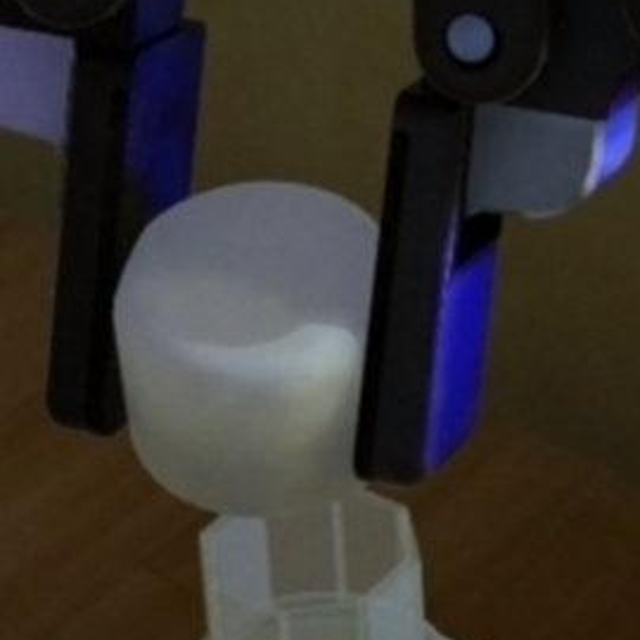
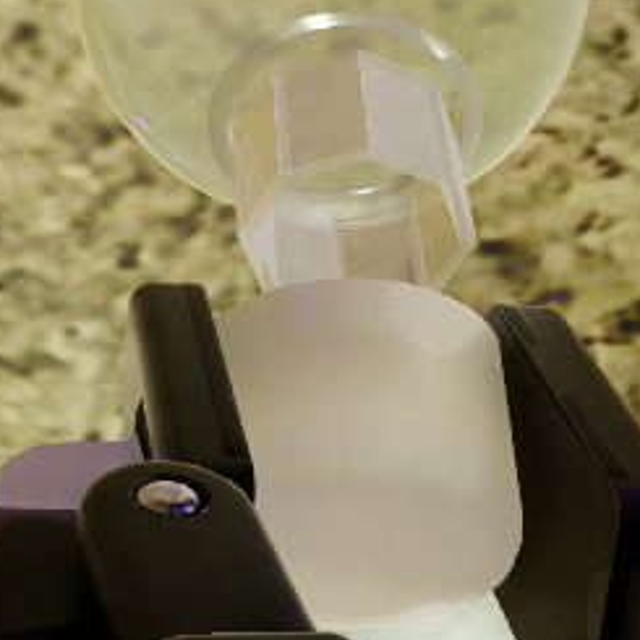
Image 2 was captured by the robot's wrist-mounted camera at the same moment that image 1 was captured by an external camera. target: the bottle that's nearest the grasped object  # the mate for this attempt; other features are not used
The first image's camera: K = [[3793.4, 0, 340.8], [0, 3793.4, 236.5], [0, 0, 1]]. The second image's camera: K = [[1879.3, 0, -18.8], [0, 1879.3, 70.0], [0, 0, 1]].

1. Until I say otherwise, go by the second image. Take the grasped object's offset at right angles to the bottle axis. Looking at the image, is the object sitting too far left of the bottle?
Yes
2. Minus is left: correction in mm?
3 mm
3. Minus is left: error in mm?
-3 mm
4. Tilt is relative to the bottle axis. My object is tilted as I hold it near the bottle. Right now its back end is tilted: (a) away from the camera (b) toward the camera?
a
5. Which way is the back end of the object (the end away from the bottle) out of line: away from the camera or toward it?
Away from the camera
